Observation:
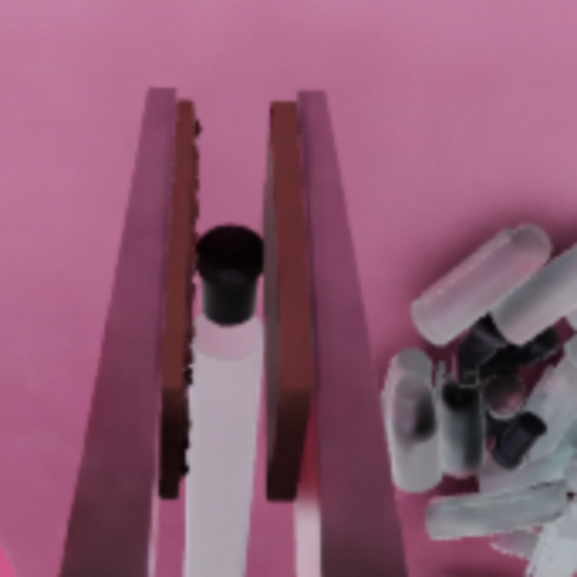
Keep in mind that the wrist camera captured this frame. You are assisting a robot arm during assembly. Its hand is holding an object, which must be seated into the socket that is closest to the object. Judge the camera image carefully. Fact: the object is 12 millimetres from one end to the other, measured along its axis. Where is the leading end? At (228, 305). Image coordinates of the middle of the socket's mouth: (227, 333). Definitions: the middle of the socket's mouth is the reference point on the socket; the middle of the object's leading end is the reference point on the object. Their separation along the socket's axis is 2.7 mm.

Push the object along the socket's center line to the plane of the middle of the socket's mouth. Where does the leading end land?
(228, 319)
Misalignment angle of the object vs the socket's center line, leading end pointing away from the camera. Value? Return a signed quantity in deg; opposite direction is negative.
3.4
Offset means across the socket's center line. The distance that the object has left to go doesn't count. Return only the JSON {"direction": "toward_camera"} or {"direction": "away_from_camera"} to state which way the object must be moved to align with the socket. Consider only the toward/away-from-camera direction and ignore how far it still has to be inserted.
{"direction": "toward_camera"}
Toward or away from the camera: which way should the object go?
Toward the camera
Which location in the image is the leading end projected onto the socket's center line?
(227, 319)
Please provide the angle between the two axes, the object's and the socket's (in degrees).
3.4°
